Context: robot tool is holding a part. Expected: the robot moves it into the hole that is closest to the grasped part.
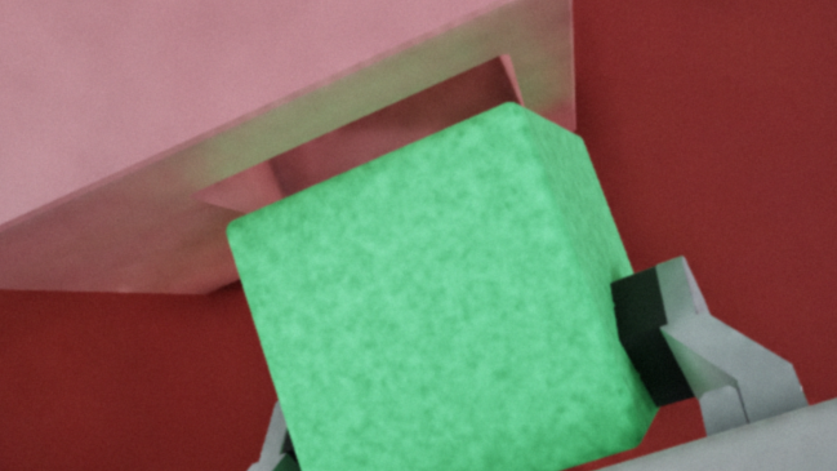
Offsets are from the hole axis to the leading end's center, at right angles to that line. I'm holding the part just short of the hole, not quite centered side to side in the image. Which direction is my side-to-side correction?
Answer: Leftward.

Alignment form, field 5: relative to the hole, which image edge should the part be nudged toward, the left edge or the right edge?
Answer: Left edge

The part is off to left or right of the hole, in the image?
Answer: Right

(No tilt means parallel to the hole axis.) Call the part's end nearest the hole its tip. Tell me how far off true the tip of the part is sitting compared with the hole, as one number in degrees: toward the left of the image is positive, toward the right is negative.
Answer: -3°

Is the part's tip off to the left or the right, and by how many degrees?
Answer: The right, 3°

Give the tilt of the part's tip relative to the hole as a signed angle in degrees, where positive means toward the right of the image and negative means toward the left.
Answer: +3°

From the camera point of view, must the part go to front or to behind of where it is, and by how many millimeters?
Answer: To front, 2 mm

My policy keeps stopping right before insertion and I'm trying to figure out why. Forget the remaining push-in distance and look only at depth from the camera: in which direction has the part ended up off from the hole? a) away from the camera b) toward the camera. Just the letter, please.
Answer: a
